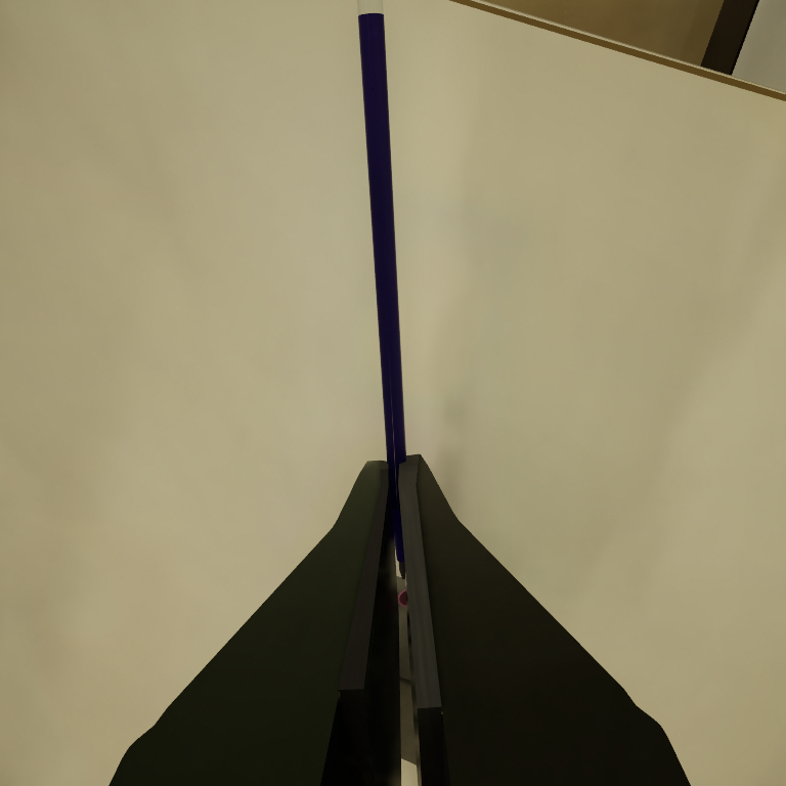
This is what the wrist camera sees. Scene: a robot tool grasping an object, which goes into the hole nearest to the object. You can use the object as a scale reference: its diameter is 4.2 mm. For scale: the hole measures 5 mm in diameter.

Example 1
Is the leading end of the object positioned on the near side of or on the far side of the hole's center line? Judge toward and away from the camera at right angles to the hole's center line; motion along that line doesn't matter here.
near side
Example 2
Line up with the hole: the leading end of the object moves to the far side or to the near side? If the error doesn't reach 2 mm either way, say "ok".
far side
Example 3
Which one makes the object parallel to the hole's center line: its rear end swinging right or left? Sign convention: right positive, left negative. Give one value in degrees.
-8
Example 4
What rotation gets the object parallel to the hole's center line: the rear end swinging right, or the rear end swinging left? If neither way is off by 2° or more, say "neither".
left
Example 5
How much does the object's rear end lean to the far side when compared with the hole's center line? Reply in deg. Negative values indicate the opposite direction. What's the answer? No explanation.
1
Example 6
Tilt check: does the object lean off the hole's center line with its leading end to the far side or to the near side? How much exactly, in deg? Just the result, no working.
1° to the near side
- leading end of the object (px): (403, 578)
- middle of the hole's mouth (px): (409, 597)
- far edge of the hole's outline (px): (408, 590)
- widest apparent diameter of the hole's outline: 21 px
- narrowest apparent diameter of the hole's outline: 15 px
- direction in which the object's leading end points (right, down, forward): [0.05, 0.92, 0.38]
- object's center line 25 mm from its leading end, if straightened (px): (381, 487)
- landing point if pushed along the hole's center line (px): (410, 606)
